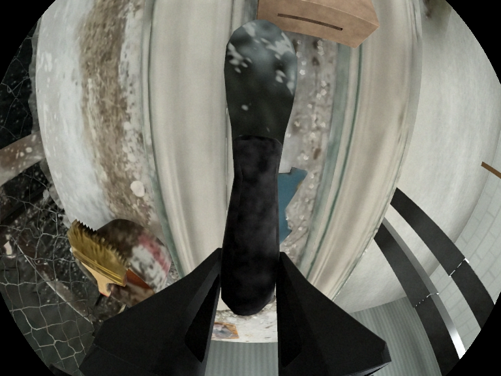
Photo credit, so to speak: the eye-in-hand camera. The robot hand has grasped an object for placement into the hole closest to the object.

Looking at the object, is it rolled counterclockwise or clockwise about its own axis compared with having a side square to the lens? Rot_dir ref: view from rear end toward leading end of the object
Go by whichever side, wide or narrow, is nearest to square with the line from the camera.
Clockwise
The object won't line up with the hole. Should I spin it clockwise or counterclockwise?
Spin it 11° counterclockwise.
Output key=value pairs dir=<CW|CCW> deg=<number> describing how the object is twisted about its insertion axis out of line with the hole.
dir=CW deg=11
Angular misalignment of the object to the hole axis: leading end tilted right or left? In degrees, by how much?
0°
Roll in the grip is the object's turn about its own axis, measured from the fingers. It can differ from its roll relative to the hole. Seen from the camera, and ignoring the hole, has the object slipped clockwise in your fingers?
Yes
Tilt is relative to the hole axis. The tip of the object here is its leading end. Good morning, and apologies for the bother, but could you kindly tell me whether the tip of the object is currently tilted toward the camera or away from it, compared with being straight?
Away
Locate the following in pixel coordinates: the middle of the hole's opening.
(311,21)
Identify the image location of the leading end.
(265,20)
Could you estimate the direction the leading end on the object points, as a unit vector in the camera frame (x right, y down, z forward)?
[0.07, -0.99, -0.09]
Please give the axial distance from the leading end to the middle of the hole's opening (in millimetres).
3
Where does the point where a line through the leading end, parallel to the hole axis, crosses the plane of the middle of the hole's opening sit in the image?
(265,16)
